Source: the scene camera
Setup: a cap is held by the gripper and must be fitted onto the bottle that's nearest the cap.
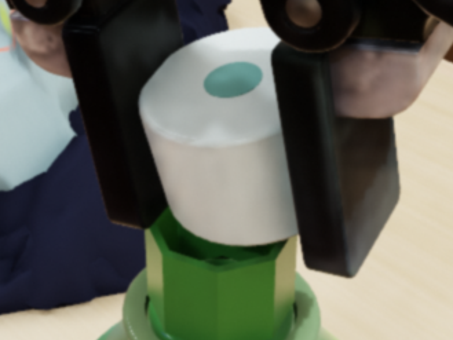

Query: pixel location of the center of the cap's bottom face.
(259, 182)
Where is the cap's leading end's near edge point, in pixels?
(261, 247)
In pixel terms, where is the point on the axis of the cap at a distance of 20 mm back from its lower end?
(233, 82)
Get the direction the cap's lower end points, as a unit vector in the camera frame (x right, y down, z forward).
[0.28, 0.81, 0.52]
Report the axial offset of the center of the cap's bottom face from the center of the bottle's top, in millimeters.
6 mm
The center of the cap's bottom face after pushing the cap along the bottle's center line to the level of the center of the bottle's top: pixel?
(258, 211)
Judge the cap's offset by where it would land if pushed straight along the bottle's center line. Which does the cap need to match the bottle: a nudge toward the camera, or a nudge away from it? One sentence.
It needs a nudge toward the camera.
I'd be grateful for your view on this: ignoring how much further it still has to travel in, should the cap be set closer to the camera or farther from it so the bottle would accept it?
closer
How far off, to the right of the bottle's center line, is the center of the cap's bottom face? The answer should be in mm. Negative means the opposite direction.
6
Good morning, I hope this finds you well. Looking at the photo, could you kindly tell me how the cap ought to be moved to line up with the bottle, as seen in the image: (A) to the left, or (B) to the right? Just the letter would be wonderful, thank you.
A
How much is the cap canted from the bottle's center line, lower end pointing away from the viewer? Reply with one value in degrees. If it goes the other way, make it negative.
4
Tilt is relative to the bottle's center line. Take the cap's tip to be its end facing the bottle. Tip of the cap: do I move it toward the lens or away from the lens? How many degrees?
Toward the lens, 4°
